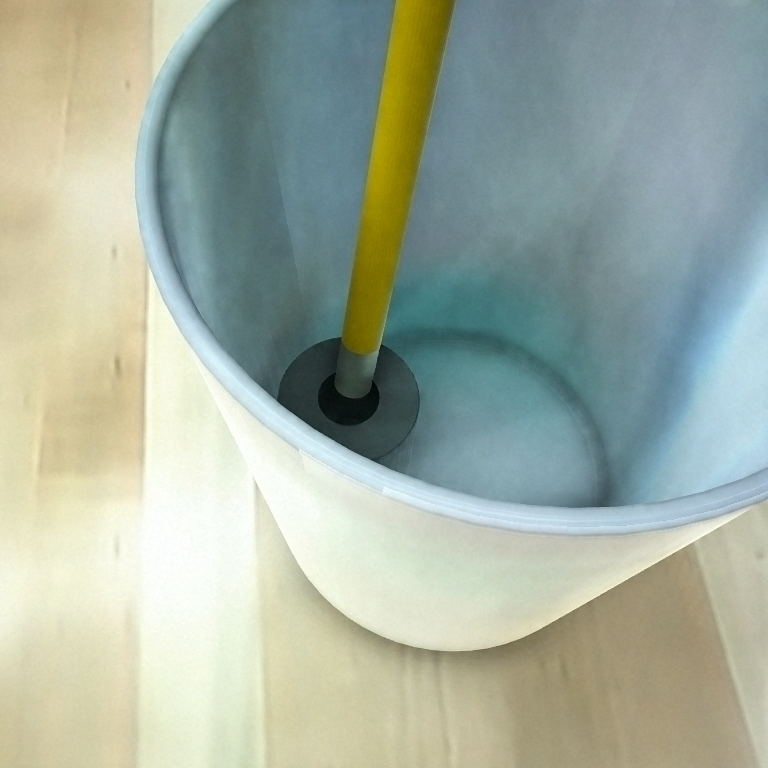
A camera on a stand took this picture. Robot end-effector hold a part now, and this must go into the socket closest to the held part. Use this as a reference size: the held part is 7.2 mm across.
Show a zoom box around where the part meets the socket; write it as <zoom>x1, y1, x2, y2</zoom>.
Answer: <zoom>280, 300, 450, 470</zoom>
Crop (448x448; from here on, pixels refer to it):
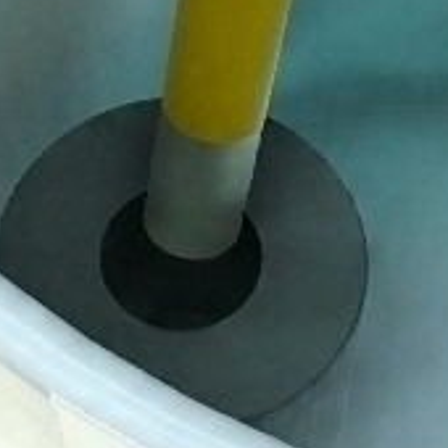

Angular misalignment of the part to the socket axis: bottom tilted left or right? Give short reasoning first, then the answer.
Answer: Bottom at [188, 237]
20 mm back along its center line: [223, 54]
If it were straight, that would be at [189, 99]
The difference has a component of 34.3 px right
At about 15.18 px/mm, that's 34.3 / 15.18 = 2.3 mm
Its tail end leans asin(2.3 / 20) = 7° that way, so its bottom points left
=> left

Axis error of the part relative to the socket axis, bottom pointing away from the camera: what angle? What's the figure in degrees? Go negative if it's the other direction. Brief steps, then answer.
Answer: If it were straight, the part would be seen about 27° from end-on
It's seen about 38° from end-on
Its tail end leans 38 - 27 = 11° away from the camera, so its bottom points towards the camera
=> -11

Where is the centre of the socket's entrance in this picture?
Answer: [181, 256]

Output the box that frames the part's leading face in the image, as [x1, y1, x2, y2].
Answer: [147, 204, 230, 270]

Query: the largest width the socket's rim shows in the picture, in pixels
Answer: 163

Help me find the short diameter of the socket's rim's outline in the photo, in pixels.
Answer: 145

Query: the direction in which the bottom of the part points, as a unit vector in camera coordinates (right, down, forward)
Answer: [-0.15, 0.61, 0.78]

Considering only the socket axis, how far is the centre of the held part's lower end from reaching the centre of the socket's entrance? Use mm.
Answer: 3.6 mm

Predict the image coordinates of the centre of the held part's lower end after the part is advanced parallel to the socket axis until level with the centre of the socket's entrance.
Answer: [188, 258]
